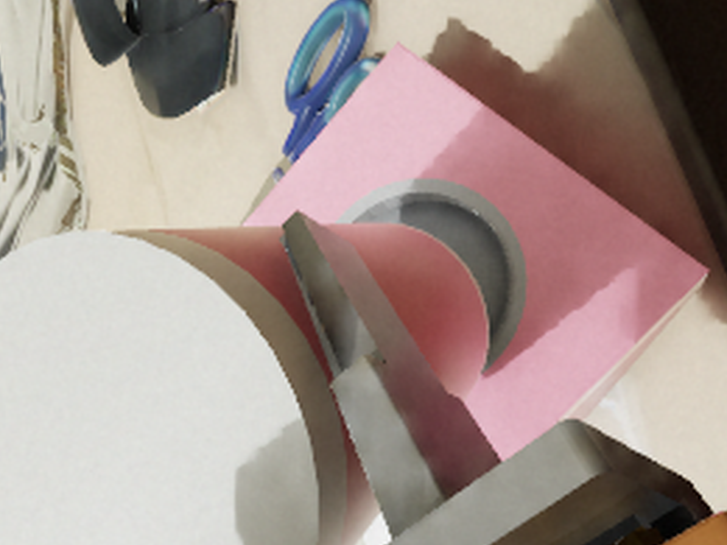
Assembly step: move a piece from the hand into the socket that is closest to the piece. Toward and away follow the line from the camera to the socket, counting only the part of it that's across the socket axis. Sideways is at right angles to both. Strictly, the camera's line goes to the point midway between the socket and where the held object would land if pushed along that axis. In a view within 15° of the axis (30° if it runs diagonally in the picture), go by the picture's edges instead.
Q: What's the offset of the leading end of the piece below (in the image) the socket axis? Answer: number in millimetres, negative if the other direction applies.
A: 20.8
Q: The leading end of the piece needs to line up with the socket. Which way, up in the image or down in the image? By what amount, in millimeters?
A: 20.8 mm up
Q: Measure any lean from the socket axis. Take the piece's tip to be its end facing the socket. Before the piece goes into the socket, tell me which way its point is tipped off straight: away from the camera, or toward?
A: Away
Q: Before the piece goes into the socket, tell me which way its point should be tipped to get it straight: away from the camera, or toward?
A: Toward
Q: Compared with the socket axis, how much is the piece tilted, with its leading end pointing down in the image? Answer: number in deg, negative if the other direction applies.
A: -12.6
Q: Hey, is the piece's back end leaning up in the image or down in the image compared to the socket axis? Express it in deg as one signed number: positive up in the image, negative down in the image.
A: -12.6
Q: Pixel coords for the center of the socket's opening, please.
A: (411, 284)
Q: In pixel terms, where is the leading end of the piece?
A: (381, 328)
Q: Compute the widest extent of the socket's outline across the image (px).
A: 192
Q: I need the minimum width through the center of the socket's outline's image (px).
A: 182
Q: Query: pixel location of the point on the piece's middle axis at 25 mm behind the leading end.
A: (359, 338)
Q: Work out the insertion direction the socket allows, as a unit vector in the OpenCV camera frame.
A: [0.42, 0.18, 0.89]
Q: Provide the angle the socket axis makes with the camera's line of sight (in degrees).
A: 19.0
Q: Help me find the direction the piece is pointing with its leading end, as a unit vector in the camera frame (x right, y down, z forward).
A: [0.39, -0.07, 0.92]
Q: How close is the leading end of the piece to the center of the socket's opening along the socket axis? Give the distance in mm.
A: Hard to tell at this size: about 24 to 54 mm. A closer look would settle it.
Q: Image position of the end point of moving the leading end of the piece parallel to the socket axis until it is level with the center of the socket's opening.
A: (405, 335)
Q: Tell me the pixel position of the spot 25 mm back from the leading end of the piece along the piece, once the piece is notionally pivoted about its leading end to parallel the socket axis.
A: (357, 320)
